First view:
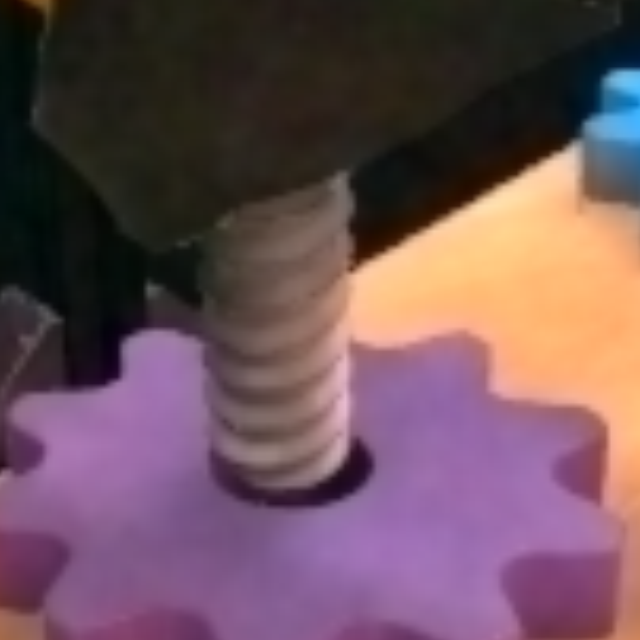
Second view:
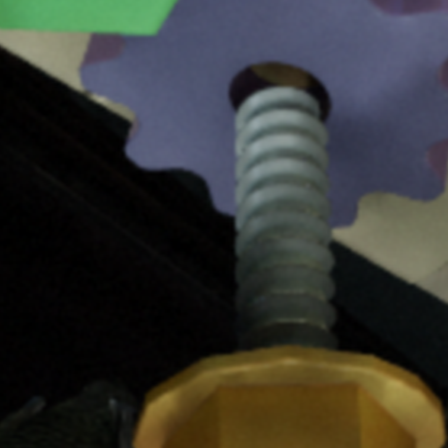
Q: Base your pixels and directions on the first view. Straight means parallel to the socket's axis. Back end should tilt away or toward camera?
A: away
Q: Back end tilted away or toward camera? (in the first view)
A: toward
